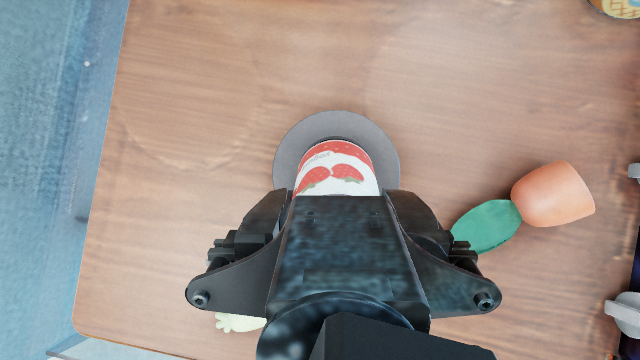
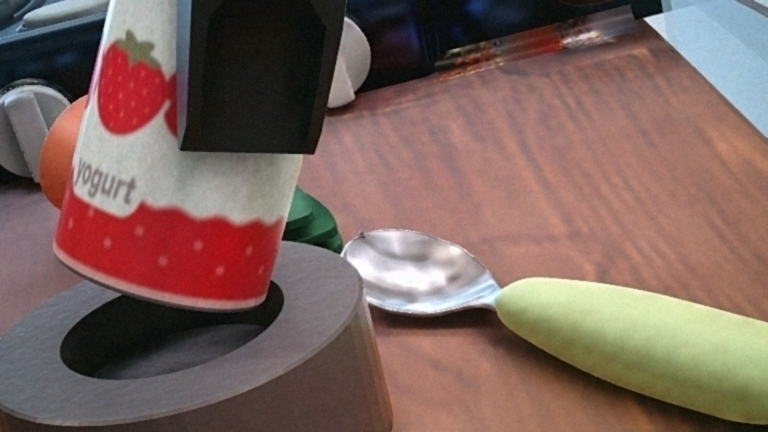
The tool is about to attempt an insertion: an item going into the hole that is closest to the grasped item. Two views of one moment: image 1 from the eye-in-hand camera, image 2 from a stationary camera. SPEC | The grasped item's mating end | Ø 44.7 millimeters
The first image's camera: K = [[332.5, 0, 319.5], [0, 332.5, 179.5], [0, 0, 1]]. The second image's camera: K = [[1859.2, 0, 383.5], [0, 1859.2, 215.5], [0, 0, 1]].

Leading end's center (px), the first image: (335, 174)
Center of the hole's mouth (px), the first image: (335, 173)
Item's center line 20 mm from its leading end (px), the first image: (335, 191)
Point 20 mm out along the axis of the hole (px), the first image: (334, 173)
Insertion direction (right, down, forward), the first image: [0.06, -0.01, 1.00]
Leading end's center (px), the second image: (159, 274)
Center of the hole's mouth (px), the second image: (172, 322)
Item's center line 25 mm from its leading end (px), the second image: (188, 158)
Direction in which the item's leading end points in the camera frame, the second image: [-0.26, 0.94, 0.20]
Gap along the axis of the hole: 11.0 mm
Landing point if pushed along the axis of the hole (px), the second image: (172, 322)
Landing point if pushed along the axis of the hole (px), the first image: (335, 174)
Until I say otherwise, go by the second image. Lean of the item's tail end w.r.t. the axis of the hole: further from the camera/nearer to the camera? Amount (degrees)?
Further, 4.8 degrees
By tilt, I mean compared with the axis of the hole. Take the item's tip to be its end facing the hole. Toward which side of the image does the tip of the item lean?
Left
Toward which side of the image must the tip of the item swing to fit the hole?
Right
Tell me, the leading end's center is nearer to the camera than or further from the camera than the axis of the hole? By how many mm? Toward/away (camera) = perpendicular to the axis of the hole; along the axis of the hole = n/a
Further, 0.4 mm
